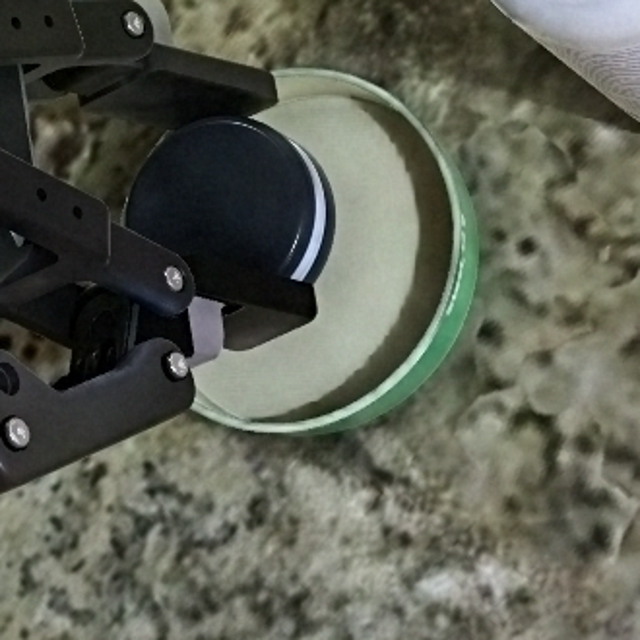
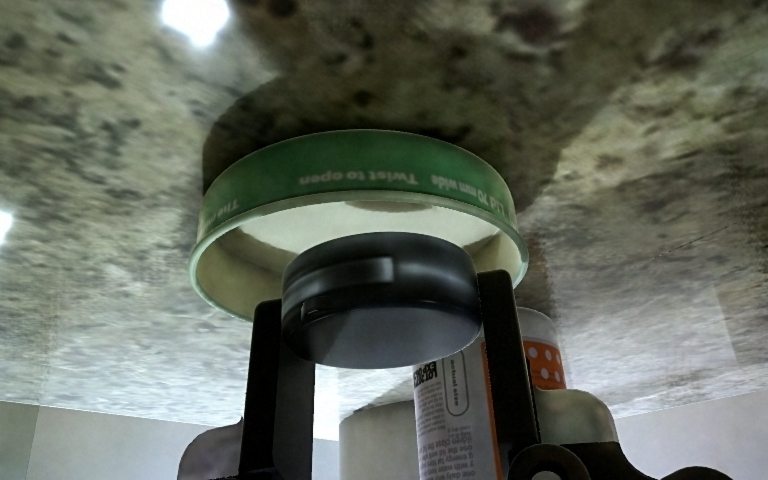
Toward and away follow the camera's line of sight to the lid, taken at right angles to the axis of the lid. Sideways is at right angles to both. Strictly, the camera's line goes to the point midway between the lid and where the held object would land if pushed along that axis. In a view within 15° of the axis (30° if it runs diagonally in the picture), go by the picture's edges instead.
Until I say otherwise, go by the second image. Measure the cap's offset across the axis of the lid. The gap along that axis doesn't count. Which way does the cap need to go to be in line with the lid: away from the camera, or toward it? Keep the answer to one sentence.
It needs to go away from the camera.
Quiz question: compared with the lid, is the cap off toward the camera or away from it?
Toward it
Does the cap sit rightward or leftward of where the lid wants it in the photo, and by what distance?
Rightward, 4 mm
